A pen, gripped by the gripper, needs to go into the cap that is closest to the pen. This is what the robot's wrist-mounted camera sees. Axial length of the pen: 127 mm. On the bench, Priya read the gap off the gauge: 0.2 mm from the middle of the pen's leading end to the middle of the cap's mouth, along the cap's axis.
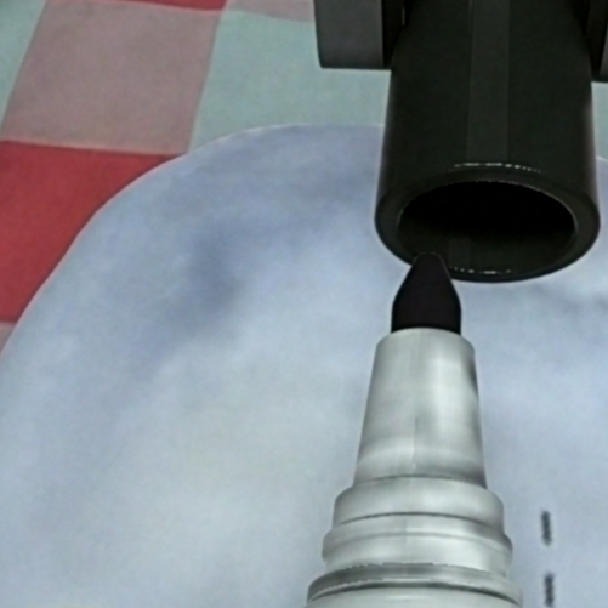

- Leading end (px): [428, 256]
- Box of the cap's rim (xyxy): [399, 182, 575, 273]
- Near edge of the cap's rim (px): [490, 182]
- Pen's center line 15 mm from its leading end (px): [421, 447]
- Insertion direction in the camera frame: [0.01, -0.87, 0.50]
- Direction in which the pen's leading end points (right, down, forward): [0.00, -0.87, 0.49]
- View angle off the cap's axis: 59.0 degrees
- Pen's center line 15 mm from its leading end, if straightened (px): [419, 446]
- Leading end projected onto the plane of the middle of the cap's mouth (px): [428, 254]

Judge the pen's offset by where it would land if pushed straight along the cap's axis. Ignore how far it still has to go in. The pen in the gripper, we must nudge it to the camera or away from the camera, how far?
To the camera, 3.7 mm.

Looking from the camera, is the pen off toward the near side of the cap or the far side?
Far side

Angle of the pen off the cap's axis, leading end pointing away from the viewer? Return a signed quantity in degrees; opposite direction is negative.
-0.6
